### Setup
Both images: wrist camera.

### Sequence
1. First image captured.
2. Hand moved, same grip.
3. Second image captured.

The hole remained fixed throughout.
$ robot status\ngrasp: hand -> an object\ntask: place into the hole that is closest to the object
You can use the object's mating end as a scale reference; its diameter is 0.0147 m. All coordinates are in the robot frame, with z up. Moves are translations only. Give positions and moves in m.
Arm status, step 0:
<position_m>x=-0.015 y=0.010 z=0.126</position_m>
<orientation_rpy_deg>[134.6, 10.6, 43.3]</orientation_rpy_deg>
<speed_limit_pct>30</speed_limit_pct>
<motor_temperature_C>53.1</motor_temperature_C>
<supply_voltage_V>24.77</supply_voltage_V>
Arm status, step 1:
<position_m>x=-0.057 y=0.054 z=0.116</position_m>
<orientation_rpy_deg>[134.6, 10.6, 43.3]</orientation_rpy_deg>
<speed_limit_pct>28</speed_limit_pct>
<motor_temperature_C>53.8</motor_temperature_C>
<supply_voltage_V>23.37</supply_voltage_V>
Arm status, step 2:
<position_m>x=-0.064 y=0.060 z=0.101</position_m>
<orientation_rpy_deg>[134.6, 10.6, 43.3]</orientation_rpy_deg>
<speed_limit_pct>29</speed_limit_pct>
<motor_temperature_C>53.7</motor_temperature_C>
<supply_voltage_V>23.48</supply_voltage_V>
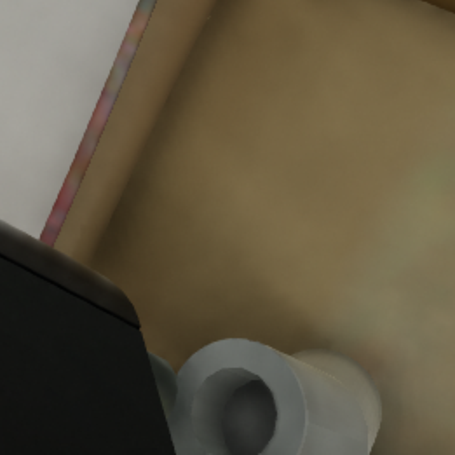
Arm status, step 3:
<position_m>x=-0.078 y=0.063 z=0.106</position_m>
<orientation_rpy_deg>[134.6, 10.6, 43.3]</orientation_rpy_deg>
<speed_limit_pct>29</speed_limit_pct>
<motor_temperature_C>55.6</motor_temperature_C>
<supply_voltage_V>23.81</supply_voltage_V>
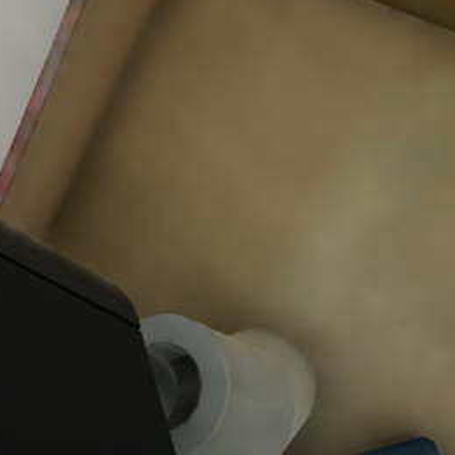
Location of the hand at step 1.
x=-0.057 y=0.054 z=0.116
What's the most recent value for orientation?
[134.6, 10.6, 43.3]
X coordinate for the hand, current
-0.078
